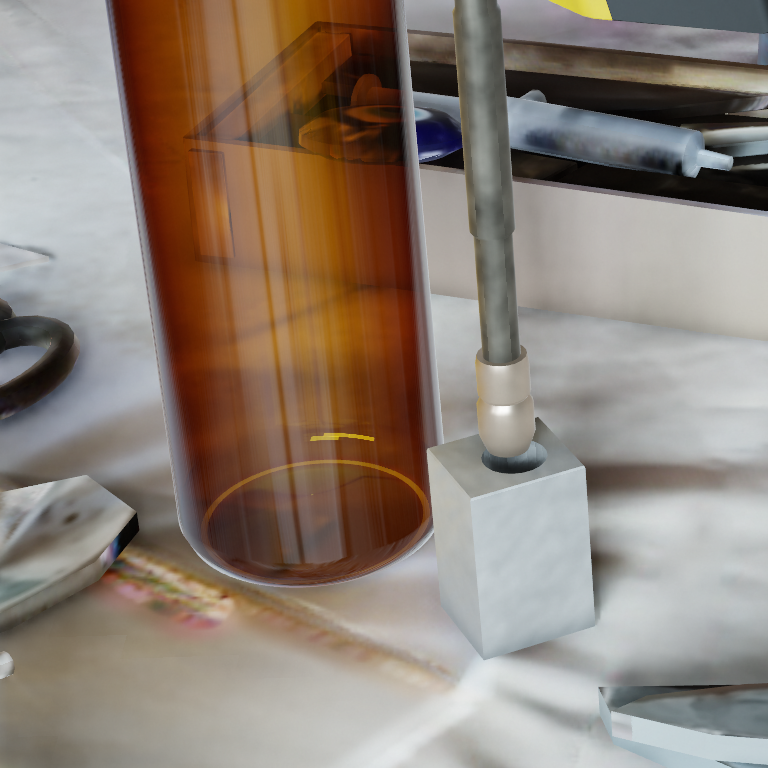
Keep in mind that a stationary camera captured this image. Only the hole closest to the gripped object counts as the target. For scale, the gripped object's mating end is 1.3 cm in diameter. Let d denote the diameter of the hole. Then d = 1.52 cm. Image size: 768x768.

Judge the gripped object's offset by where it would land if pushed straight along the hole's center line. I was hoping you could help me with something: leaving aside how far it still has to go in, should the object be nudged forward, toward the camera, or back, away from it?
forward
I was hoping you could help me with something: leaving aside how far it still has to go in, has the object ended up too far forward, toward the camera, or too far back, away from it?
back
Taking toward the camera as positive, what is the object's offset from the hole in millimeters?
-1.5 mm
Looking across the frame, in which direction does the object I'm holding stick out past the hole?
To the left.
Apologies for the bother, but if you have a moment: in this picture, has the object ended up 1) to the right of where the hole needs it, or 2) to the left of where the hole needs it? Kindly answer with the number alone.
2
